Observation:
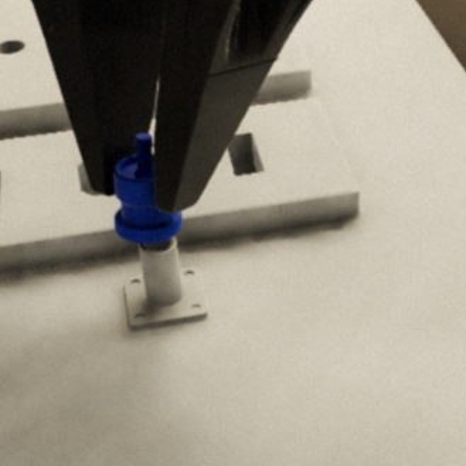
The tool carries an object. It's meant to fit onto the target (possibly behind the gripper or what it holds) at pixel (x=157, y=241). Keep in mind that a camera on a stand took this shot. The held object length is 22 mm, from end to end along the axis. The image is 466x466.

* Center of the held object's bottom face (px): [148, 227]
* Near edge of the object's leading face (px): [151, 244]
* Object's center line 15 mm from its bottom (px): [145, 166]
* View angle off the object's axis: 60 deg
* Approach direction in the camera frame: [0.02, 0.83, 0.56]
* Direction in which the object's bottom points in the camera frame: [-0.03, 0.89, 0.46]
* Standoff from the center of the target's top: 3 mm
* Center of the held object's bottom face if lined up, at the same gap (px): [155, 229]
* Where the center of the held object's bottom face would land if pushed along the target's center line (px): [150, 240]
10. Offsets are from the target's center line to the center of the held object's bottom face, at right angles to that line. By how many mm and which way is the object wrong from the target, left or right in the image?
1 mm left
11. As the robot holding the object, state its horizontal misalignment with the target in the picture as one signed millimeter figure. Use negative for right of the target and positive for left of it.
+1 mm
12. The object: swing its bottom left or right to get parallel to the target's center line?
Right
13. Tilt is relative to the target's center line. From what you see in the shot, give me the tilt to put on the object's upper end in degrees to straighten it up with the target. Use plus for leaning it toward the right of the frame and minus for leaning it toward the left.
-4°
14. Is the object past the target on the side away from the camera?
Yes
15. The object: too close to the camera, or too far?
Too far
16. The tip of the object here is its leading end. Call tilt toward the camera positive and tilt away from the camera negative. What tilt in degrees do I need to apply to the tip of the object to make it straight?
-6°
